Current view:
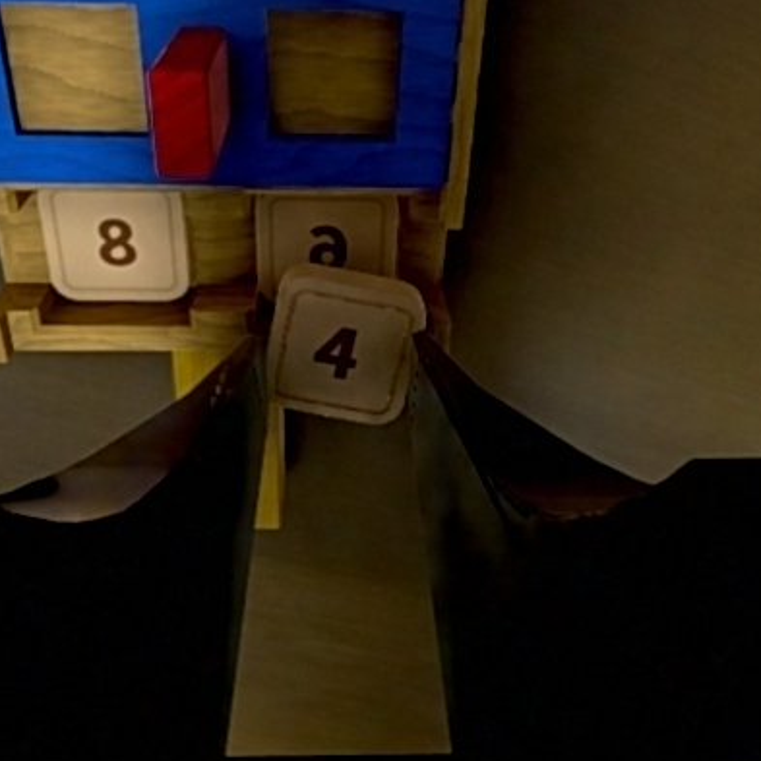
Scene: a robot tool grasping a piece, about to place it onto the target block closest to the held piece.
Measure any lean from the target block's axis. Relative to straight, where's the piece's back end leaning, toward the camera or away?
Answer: It's leaning toward the camera.

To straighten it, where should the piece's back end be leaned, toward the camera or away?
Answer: It should be leaned away from the camera.

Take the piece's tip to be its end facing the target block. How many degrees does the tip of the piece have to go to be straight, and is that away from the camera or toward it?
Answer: 10°, toward the camera

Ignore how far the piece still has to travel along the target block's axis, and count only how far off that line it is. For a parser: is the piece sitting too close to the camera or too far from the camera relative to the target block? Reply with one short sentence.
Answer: It is too far from the camera.

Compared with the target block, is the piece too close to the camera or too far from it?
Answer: Too far

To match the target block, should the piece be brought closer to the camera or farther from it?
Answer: Closer

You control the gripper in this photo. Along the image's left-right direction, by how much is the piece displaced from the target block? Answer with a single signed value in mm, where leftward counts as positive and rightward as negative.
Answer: -2.6 mm

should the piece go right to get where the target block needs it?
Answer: no

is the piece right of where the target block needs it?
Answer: yes

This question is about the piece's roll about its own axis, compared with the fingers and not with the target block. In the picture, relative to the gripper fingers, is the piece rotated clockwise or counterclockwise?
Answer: It's rotated clockwise.

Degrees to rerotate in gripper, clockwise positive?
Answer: -13°

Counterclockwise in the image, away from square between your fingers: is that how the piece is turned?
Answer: No

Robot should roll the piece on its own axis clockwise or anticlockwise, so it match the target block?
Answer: anticlockwise

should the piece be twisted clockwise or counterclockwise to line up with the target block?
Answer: counterclockwise

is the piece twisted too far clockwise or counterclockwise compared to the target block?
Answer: clockwise
